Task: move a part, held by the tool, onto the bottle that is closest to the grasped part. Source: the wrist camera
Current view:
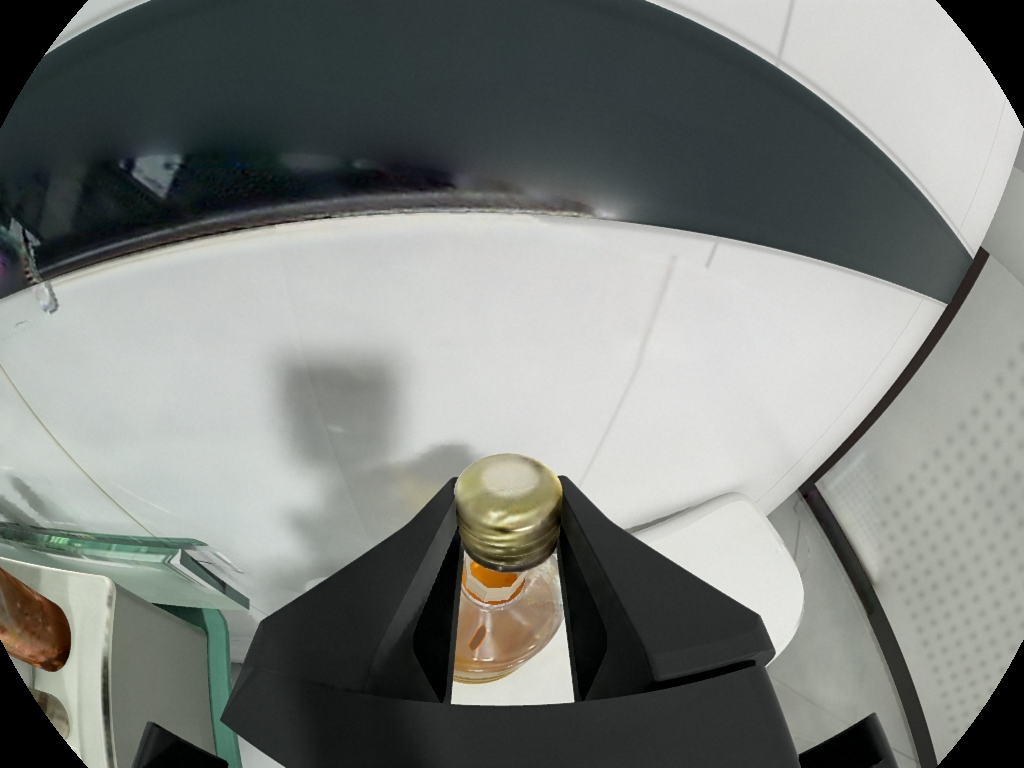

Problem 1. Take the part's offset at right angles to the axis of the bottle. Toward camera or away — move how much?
2 mm away from the camera.
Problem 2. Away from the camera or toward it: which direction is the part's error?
Toward the camera.
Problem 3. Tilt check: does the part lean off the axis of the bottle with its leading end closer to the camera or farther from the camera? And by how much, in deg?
9 degrees closer
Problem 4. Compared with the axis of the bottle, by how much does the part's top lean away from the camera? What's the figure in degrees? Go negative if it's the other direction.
9
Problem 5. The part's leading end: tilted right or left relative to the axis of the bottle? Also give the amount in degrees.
10 degrees right
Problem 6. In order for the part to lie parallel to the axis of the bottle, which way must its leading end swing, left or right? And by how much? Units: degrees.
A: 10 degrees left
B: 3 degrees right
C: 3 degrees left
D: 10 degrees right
A
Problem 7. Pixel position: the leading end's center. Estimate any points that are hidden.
(509, 530)
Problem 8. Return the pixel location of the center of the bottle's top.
(496, 563)
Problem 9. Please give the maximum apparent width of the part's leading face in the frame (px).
100
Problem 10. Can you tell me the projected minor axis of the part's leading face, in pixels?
80
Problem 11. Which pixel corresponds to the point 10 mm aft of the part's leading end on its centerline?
(509, 509)
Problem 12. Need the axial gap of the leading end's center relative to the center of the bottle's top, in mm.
34
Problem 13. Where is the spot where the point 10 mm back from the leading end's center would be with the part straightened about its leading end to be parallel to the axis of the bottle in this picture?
(514, 515)
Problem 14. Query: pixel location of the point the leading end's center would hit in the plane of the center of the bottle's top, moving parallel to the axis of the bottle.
(497, 567)
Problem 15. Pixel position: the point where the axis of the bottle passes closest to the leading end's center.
(508, 525)
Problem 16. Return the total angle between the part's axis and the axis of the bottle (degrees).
13
